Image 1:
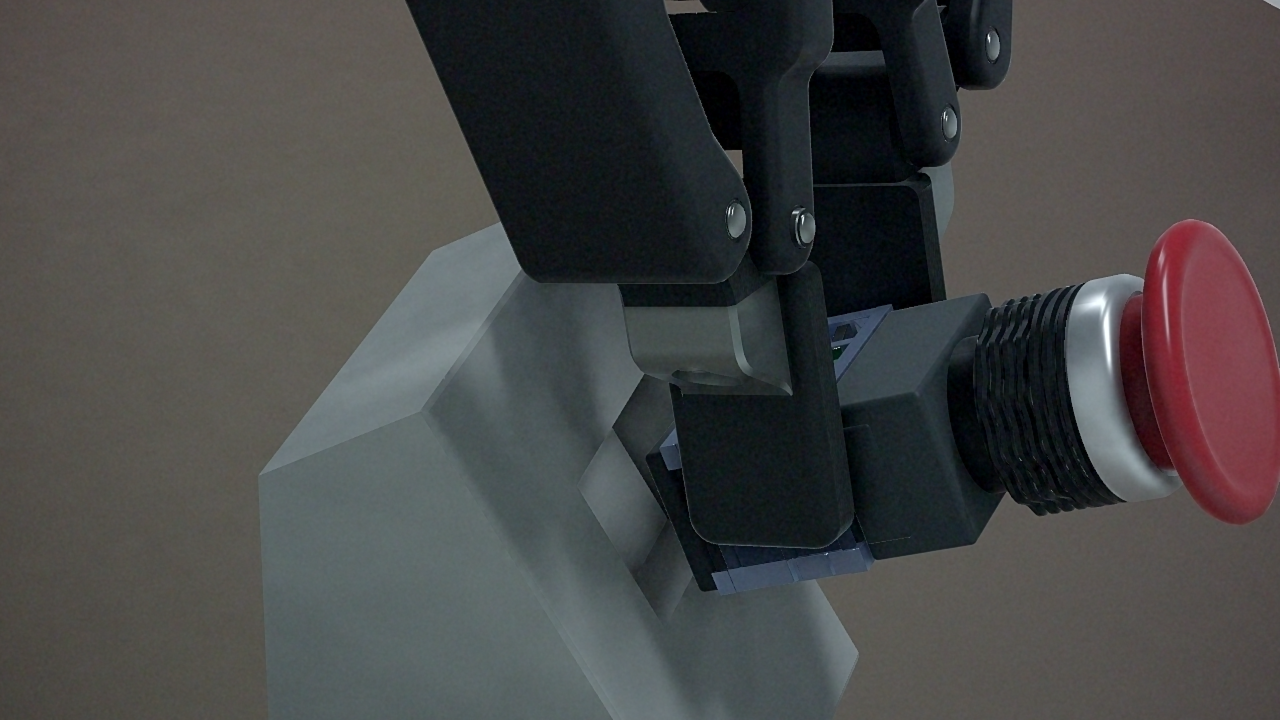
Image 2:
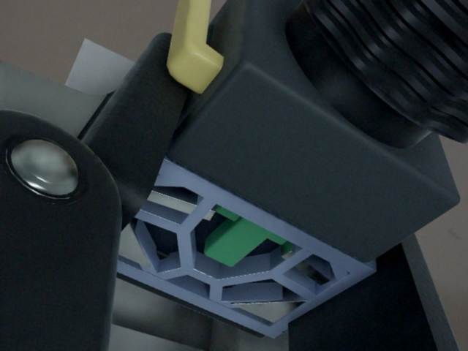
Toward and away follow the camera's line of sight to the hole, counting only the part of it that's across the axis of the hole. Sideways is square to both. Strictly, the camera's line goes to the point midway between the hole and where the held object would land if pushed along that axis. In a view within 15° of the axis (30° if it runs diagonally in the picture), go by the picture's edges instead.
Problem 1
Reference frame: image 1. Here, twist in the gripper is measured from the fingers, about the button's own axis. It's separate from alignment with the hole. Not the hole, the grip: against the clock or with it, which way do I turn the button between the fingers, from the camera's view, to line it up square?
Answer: with
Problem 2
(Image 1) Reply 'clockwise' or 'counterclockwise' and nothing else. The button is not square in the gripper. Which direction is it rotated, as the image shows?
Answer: counterclockwise
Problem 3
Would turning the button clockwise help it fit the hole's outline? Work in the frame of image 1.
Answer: No.
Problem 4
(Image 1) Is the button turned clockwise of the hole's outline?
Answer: Yes.
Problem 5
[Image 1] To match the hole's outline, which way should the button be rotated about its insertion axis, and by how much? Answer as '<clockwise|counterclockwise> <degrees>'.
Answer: counterclockwise 3
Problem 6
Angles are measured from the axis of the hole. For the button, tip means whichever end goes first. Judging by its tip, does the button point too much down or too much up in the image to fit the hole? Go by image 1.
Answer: up
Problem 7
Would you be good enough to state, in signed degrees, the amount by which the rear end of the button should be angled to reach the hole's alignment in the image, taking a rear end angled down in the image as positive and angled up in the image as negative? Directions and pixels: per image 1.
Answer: -8°
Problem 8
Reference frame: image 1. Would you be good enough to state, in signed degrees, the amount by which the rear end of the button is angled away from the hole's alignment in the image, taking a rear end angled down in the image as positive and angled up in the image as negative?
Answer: +8°
